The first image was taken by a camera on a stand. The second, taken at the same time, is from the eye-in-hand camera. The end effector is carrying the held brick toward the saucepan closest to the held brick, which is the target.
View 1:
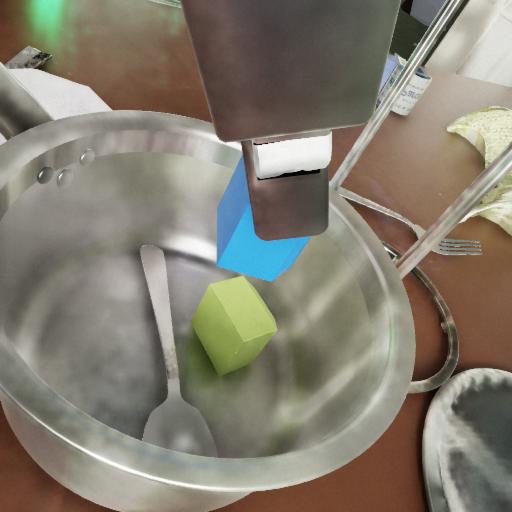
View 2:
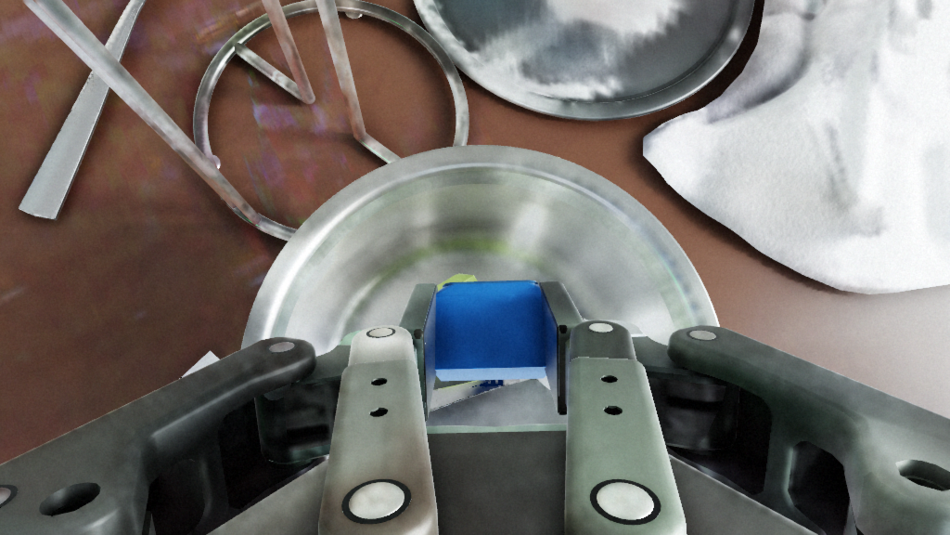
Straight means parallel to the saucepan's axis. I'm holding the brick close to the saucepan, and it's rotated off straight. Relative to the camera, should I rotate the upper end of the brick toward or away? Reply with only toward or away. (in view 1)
toward
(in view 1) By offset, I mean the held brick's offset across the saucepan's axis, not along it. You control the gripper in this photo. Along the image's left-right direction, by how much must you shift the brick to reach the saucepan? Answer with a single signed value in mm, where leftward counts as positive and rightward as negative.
+8.2 mm
